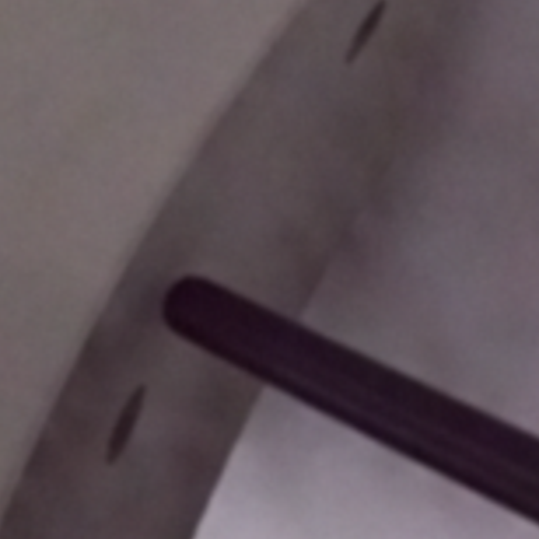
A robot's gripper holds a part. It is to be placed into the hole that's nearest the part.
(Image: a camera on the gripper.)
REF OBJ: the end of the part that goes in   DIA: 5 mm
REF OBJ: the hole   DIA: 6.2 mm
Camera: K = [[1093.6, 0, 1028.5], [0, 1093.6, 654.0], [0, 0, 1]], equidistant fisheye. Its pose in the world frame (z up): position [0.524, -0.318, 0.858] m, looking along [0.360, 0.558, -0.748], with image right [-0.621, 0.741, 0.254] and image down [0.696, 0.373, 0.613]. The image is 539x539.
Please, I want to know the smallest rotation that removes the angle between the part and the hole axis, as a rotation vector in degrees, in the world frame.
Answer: [-5, 0, -2]
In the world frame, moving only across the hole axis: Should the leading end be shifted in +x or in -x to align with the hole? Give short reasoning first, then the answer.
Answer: Move down in the image ≈ 9.0 mm, along [0.85, 0.00, 0.53]
Move away from the camera ≈ 6.2 mm, along [0.53, 0.00, -0.85]
x: 9.0 × 0.85 + 6.2 × 0.53 = 10.9 mm
=> +x
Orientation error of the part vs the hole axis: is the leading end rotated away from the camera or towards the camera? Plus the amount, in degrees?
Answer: Away, 6°
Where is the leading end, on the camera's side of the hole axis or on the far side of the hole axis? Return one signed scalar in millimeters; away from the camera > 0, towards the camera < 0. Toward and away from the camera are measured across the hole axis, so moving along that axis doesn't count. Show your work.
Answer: Leading end at (167, 294), hole at (125, 424)
Gap along the axis ≈ 0.3 mm
Pushed straight in, it lands at (163, 292)
Its miss has a component of 20.8 px towards the camera
Scale that way ≈ 3.36 px/mm
Offset = 20.8 / 3.36 = 6.2 mm
=> -6.2
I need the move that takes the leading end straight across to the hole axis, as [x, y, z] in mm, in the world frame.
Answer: [10.9, 0.0, -0.5]
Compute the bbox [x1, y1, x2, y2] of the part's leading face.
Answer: [151, 266, 183, 322]
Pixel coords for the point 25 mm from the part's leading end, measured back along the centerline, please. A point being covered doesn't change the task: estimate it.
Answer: (481, 451)
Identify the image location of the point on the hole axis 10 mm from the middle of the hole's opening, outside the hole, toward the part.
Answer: (240, 480)
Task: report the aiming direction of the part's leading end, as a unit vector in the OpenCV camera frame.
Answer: [-0.79, -0.40, -0.47]
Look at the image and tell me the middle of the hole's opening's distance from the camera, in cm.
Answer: 8.5 cm
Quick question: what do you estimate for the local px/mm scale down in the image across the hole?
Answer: 14.4
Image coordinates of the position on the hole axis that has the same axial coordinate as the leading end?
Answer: (129, 426)
